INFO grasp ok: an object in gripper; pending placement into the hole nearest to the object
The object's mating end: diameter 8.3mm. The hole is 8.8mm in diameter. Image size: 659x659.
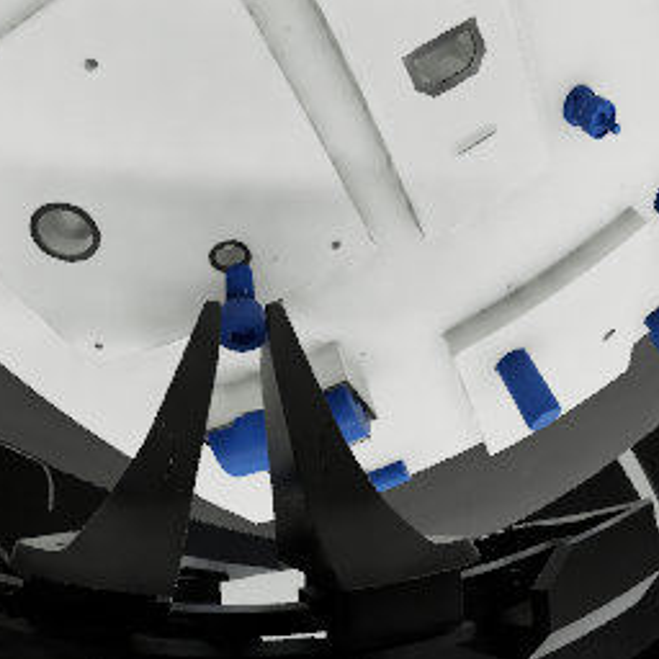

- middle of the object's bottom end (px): (238, 273)
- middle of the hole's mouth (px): (230, 257)
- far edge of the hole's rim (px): (231, 268)
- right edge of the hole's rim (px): (244, 255)
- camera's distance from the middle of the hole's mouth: 14.3 cm
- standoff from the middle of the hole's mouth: 1 mm
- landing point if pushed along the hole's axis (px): (238, 271)
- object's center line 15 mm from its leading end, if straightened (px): (242, 308)
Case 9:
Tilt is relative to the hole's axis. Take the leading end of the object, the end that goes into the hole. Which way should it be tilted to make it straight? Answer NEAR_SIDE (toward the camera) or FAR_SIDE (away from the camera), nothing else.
NEAR_SIDE
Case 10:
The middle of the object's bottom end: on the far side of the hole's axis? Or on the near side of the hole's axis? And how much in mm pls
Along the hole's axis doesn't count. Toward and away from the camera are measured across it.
6 mm to the far side
